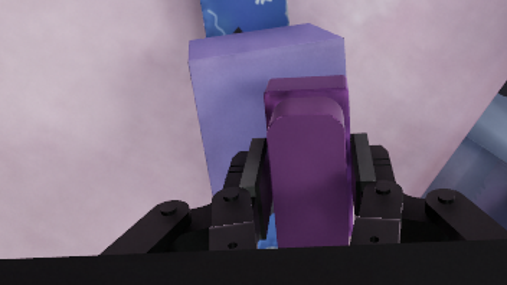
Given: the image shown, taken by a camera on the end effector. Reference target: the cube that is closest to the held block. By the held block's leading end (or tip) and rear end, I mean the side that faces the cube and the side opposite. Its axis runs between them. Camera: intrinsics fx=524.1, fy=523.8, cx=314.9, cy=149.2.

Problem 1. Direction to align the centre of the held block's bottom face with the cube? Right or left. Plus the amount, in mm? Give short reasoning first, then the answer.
Leading end at [312, 150], cube at [277, 123]
Gap along the axis ≈ 30.2 mm
Pushed straight on, it lands at [297, 129]
Its miss has a component of 19.3 px right
Scale that way ≈ 2.13 px/mm
Offset = 19.3 / 2.13 = 9.1 mm
Answer: 9.1 mm left
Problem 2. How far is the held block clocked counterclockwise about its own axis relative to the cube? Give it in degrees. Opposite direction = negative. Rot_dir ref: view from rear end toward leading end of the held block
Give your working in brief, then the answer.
Across its leading end, its midline runs from [274, 151] to [349, 148]
Matched to the cube, that would run from [274, 153] to [349, 147]
So it's rolled about 2° clockwise
Answer: -2
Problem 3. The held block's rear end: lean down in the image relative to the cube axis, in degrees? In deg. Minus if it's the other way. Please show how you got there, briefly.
Leading end at [312, 150]
30 mm back along its center line: [310, 182]
If it were straight, that would be at [331, 176]
The difference has a component of 5.4 px down in the image
At about 2.57 px/mm, that's 5.4 / 2.57 = 2.1 mm
Its rear end leans asin(2.1 / 30) = 4° that way, so its leading end points up in the image
Answer: +4
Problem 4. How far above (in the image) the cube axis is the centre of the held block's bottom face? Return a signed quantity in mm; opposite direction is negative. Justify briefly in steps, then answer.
Leading end at [312, 150], cube at [277, 123]
Gap along the axis ≈ 30.2 mm
Pushed straight on, it lands at [297, 129]
Its miss has a component of 7.4 px down in the image
Scale that way ≈ 2.07 px/mm
Offset = 7.4 / 2.07 = 3.6 mm
Answer: -3.6
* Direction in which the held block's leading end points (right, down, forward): [0.02, -0.39, 0.92]
